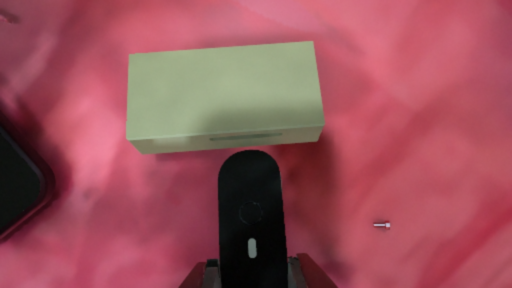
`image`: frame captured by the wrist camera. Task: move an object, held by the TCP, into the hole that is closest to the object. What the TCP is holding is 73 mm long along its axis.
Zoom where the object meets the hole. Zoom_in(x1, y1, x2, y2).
zoom_in(140, 28, 400, 288)
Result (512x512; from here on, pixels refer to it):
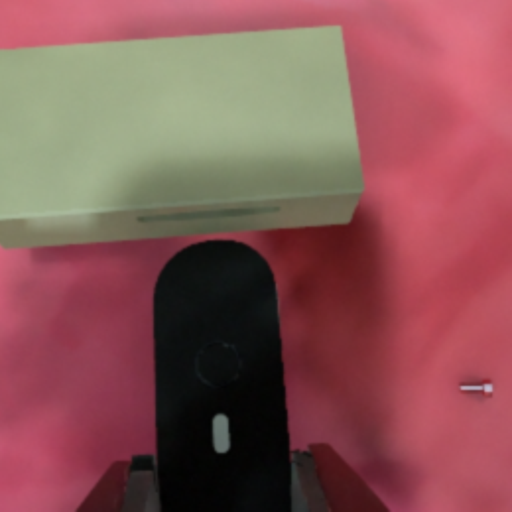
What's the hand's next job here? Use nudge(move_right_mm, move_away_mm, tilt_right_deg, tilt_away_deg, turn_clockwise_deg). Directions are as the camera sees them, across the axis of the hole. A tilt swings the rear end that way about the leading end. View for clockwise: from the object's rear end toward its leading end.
nudge(-0.1, -8.3, 1, 2, 0)
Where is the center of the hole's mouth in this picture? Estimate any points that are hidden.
[208, 214]
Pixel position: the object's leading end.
[211, 241]
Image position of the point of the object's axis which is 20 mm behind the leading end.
[219, 382]
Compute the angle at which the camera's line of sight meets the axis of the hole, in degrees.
70
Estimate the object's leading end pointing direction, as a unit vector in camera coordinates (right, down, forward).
[-0.06, -0.93, 0.35]
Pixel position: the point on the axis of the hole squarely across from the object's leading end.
[209, 222]
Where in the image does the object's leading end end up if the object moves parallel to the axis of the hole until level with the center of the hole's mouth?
[211, 234]
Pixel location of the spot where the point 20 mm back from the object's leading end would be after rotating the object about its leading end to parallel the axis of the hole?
[222, 382]
